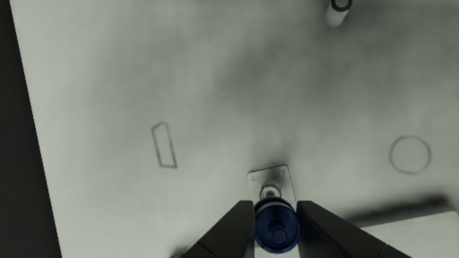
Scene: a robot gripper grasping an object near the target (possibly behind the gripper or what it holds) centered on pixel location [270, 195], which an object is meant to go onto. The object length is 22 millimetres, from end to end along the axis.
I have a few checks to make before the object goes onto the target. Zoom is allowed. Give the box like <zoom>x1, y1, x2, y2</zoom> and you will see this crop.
<zoom>210, 158, 310, 258</zoom>
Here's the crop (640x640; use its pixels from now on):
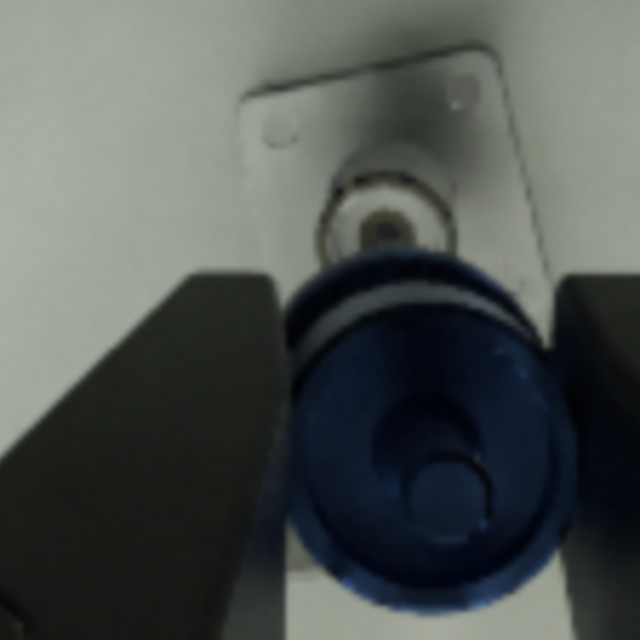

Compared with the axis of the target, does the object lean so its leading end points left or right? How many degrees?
Left, 6°

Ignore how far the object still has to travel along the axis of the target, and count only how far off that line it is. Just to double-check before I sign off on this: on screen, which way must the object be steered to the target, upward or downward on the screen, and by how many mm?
Upward, 3.5 mm

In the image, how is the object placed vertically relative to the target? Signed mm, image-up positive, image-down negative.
-3.5 mm

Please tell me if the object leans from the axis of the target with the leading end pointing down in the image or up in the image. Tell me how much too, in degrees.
Down, 3°

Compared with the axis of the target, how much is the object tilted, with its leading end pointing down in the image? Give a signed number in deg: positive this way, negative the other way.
3
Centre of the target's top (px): x=385, y=243
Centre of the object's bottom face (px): x=401, y=392
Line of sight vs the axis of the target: 10°
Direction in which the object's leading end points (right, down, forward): [0.04, 0.06, 1.00]
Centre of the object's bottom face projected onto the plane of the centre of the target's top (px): x=408, y=302
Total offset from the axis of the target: 3.7 mm
